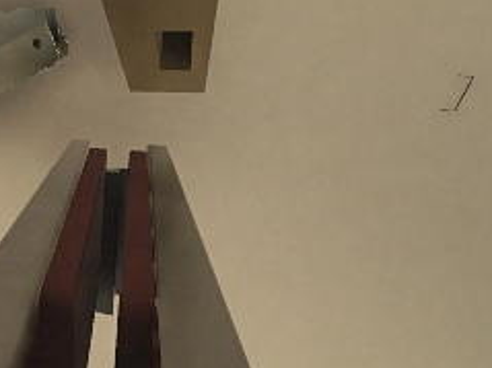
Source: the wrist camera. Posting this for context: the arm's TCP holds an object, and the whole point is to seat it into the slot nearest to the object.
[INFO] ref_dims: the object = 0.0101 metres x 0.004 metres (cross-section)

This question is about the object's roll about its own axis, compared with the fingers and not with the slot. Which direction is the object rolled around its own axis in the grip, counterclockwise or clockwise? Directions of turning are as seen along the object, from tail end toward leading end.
Counterclockwise
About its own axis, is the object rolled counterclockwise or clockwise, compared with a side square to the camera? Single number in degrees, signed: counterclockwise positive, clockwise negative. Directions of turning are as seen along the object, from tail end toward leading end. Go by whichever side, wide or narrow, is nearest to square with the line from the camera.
18
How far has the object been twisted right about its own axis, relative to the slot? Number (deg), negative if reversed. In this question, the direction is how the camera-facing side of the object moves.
-8
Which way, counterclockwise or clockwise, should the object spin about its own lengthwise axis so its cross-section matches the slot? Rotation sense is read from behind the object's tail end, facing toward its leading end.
Clockwise
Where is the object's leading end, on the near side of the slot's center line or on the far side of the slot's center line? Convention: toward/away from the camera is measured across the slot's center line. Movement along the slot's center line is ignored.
Far side
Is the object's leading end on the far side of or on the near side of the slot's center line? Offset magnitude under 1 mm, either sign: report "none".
Far side
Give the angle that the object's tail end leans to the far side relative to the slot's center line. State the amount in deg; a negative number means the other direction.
16
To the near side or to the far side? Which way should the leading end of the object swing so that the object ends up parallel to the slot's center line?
Far side
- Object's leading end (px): (120, 170)
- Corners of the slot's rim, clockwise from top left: (154, 31), (192, 31), (190, 70), (159, 70)
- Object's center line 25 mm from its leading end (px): (111, 299)
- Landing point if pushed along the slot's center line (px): (128, 76)
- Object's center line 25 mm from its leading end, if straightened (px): (107, 309)
